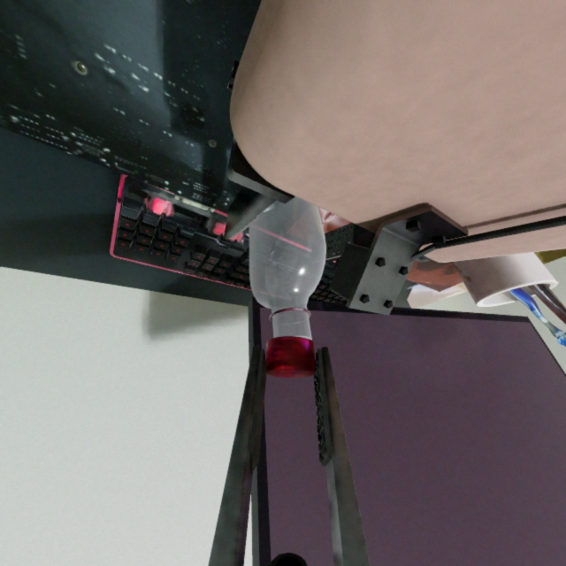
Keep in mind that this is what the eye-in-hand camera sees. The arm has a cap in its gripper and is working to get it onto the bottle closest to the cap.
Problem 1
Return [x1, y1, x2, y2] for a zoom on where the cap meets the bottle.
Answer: [230, 290, 330, 390]
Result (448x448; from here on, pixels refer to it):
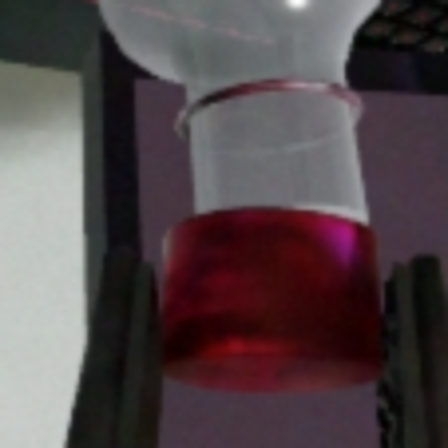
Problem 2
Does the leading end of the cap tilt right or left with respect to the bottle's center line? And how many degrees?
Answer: Right, 6°
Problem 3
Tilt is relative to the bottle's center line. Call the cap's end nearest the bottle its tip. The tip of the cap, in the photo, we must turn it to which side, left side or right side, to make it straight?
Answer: left
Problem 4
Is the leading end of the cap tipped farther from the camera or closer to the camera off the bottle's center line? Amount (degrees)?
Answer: Farther, 2°
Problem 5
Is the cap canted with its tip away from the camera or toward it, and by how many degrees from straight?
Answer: Tip away from the camera, 2°
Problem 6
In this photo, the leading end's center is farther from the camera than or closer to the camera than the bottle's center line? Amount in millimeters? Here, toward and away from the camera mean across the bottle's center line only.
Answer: Unclear from this view: somewhere between 7.0 mm closer and 3.0 mm farther. A closer look or another angle would help.
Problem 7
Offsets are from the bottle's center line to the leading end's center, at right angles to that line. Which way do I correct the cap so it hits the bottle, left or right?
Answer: right
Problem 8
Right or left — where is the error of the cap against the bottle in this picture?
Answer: Left
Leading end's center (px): [270, 241]
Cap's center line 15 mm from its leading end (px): [270, 353]
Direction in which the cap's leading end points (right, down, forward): [0.01, -0.85, 0.52]
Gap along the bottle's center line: 2.6 mm
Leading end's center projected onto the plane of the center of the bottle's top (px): [268, 222]
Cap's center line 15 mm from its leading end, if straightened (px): [282, 353]
